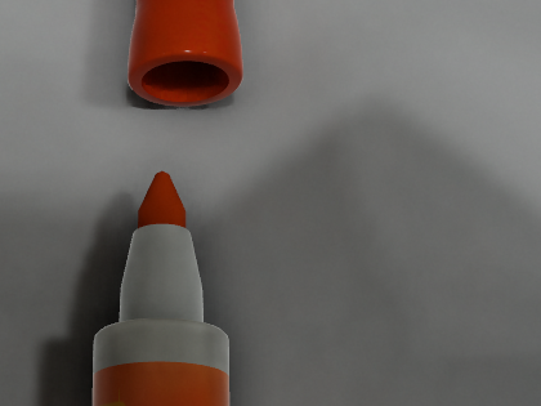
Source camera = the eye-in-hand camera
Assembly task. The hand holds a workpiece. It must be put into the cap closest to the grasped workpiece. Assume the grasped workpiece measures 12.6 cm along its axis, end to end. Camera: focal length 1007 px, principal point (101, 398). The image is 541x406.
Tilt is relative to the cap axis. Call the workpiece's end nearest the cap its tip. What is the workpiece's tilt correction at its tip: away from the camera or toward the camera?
The tip needs 3° toward the camera.

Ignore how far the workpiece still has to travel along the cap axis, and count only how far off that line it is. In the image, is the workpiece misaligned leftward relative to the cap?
Yes

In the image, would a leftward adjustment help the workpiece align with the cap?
No

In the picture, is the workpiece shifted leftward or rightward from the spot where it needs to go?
It's shifted leftward.
